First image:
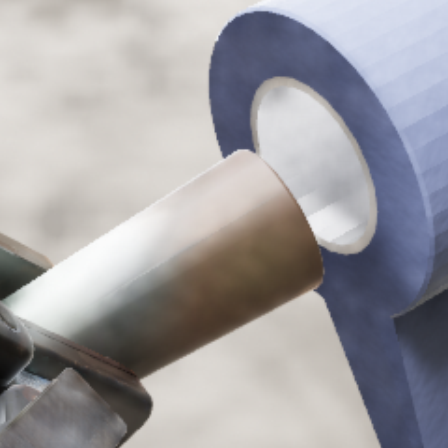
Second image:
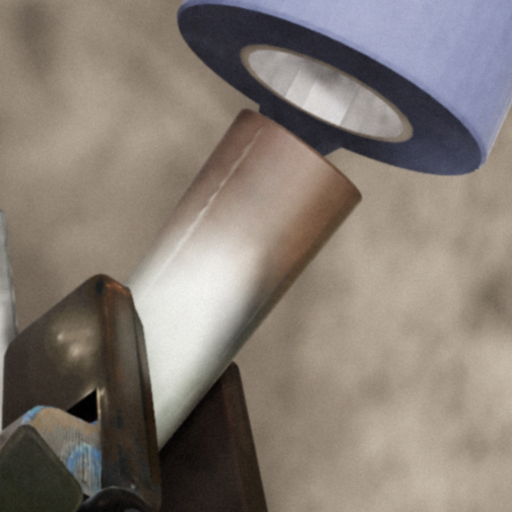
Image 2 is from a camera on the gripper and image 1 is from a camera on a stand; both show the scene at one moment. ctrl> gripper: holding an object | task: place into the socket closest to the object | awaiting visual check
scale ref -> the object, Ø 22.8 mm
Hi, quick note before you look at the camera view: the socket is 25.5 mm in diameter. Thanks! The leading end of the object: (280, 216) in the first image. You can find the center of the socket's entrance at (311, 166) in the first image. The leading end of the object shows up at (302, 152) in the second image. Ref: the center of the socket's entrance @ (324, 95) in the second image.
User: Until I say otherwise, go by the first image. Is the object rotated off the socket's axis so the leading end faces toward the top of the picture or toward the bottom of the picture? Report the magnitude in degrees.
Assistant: Up, 2°
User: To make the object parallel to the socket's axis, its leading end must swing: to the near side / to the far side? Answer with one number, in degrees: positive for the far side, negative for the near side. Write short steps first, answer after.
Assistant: If it were straight, the object would be seen about 61° from end-on
It's seen about 73° from end-on
Its back end leans 73 - 61 = 12° to the far side, so its leading end points to the near side
=> 12
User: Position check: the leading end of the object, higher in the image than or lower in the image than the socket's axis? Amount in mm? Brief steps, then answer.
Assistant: Leading end at (280, 216), socket at (311, 166)
Gap along the axis ≈ 8.4 mm
Pushed straight in, it lands at (324, 193)
Its miss has a component of 29.7 px toward the bottom of the picture
Scale that way ≈ 6.82 px/mm
Offset = 29.7 / 6.82 = 4.4 mm
=> Lower, 4.4 mm
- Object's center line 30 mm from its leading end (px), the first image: (105, 319)
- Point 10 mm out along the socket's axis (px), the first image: (259, 193)
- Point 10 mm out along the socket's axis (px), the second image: (295, 153)
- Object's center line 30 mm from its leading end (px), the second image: (180, 314)
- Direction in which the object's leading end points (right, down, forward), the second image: [0.60, -0.78, 0.15]
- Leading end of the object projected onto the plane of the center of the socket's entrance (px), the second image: (326, 104)
